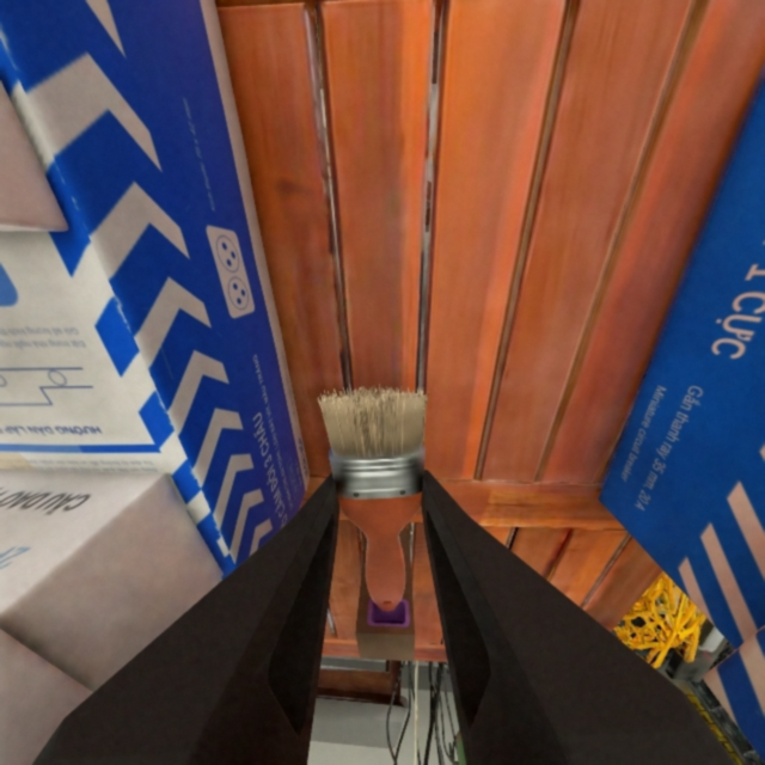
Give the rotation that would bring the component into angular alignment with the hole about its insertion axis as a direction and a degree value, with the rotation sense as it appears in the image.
clockwise 4 deg

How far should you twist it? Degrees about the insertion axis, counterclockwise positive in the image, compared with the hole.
-4

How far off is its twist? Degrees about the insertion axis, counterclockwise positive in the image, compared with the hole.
+4

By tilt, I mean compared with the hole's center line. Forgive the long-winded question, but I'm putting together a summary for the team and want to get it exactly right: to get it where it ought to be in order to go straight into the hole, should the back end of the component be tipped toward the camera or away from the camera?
Away

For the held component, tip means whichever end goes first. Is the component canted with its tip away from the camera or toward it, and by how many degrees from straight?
Tip away from the camera, 4°

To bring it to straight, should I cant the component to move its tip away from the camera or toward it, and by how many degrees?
Tip toward the camera, 4°

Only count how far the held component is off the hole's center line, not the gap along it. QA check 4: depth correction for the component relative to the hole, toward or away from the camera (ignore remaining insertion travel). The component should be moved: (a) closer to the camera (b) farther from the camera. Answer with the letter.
a

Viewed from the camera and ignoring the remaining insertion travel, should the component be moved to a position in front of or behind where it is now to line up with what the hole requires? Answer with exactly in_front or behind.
in_front

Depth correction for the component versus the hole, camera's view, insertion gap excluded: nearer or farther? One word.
nearer
